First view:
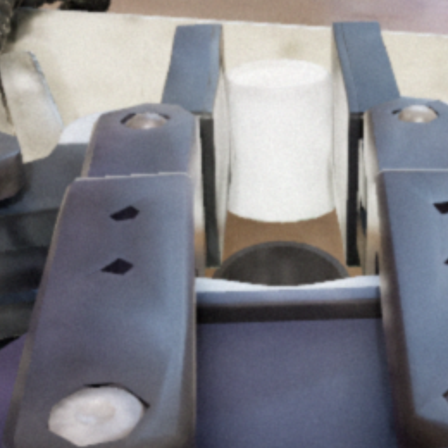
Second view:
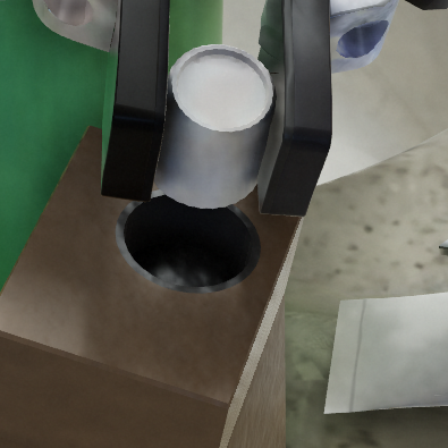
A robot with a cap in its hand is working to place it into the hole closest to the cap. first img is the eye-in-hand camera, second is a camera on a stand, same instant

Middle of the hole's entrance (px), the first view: (281, 287)
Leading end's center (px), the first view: (281, 199)
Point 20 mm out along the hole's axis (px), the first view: (278, 190)
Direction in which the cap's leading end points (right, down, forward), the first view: [0.02, 0.92, 0.40]
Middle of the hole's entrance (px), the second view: (188, 239)
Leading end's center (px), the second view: (202, 156)
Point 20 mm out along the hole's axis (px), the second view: (206, 147)
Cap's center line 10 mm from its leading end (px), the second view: (212, 122)
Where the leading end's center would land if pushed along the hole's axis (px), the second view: (186, 239)
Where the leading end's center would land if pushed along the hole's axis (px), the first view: (283, 287)
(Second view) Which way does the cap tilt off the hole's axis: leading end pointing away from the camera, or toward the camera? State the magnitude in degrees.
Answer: 16° away
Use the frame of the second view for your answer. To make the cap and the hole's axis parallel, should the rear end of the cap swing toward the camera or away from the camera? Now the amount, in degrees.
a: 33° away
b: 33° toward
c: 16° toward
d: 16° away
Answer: d
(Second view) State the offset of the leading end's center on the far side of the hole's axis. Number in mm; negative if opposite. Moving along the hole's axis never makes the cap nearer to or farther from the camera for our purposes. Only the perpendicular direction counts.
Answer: -0.2
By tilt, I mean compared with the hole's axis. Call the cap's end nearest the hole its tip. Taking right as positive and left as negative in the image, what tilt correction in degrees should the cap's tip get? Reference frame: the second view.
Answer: 2°
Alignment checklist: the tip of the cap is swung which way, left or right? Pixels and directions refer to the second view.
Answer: left
